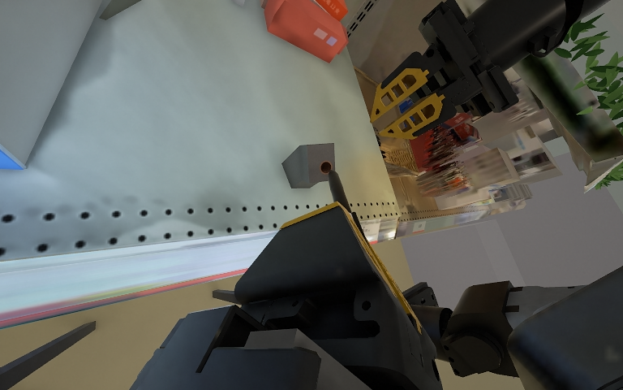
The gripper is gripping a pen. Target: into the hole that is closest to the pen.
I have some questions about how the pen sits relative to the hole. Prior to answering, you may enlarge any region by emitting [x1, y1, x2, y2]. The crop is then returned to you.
[290, 120, 390, 220]
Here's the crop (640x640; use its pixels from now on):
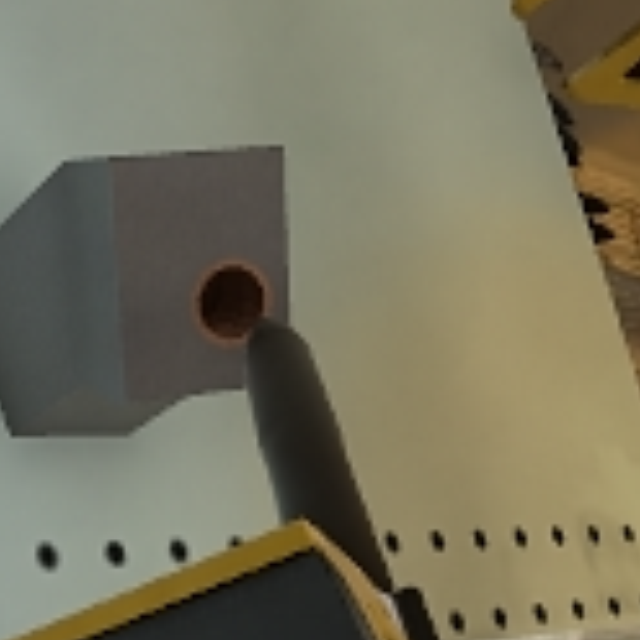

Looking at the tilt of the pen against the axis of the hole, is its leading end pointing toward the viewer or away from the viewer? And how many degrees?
away, 14 degrees

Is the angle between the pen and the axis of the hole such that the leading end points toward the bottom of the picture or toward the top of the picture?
up

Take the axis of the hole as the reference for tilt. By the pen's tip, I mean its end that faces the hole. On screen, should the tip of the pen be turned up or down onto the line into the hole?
down

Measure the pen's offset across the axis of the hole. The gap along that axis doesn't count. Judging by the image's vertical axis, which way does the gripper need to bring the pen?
Up

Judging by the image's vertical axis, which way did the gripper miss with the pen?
Down

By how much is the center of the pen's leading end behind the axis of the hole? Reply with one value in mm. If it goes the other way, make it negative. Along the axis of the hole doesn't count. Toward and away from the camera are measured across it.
-1.0
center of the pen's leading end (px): (266,325)
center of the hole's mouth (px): (232,302)
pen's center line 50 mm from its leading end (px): (305,450)
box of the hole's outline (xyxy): [198, 266, 264, 338]
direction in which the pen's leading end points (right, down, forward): [-0.02, -0.44, 0.90]
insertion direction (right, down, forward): [-0.32, -0.21, 0.92]
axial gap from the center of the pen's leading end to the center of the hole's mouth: 18.8 mm
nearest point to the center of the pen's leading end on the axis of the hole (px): (275,312)
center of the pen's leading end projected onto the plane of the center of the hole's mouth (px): (224,314)
